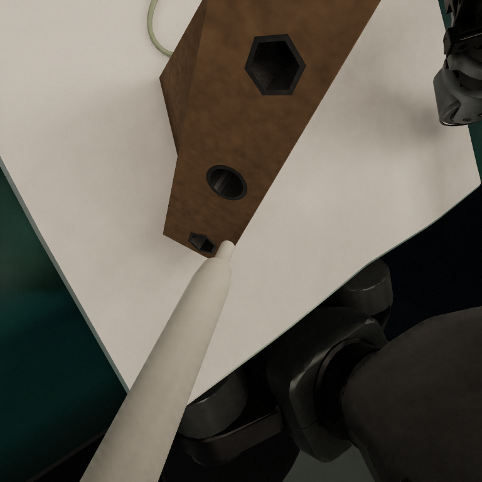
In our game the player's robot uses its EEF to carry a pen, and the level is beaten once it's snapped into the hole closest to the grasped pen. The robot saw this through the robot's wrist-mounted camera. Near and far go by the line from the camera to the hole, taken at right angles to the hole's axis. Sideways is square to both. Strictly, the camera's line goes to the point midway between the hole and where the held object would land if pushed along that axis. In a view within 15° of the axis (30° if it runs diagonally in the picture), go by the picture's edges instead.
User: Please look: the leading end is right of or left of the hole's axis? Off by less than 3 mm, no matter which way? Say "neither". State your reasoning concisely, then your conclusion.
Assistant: Leading end at (227, 246), hole at (226, 183)
Gap along the axis ≈ 25.0 mm
Pushed straight in, it lands at (252, 200)
Its miss has a component of 30.7 px right
Scale that way ≈ 2.5 px/mm
Offset = 30.7 / 2.5 = 12.3 mm
Final answer: right

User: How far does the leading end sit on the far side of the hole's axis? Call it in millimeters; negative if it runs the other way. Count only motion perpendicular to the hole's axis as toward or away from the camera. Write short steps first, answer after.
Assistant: Leading end at (227, 246), hole at (226, 183)
Gap along the axis ≈ 25.0 mm
Pushed straight in, it lands at (252, 200)
Its miss has a component of 1.7 px away from the camera
Scale that way ≈ 1.7 px/mm
Offset = 1.7 / 1.7 = 1.0 mm
Final answer: 1.0

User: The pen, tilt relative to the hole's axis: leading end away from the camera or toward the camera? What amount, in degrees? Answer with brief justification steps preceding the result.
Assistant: If it were straight, the pen would be seen about 57° from end-on
It's seen about 37° from end-on
Its tail end leans 57 - 37 = 20° toward the camera, so its leading end points away from the camera
Final answer: away, 20°
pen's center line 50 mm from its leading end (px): (172, 364)
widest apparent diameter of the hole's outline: 36 px
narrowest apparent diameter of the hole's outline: 25 px
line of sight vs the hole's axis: 47°
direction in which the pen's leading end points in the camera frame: [0.22, -0.53, 0.82]
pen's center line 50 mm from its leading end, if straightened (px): (154, 385)
